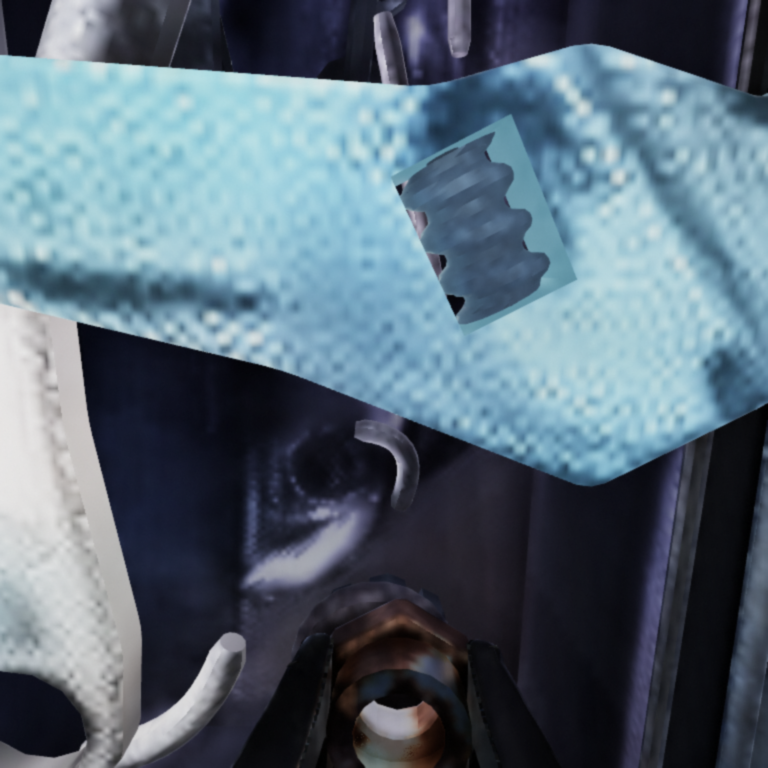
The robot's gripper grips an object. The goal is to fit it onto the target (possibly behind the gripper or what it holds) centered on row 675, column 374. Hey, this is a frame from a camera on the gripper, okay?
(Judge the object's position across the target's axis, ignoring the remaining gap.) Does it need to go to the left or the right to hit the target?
left
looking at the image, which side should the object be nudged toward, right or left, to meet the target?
left
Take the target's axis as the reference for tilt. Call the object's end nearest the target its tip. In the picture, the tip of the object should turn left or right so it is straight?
left
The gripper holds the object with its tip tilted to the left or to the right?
The tip is tilted to the right.
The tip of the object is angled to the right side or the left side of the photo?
It is angled to the right side.
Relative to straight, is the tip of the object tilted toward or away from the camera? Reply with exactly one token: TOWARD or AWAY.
AWAY
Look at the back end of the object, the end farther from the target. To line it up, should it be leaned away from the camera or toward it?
Away
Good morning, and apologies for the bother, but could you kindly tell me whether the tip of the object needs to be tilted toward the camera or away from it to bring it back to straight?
Toward
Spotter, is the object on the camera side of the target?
Yes
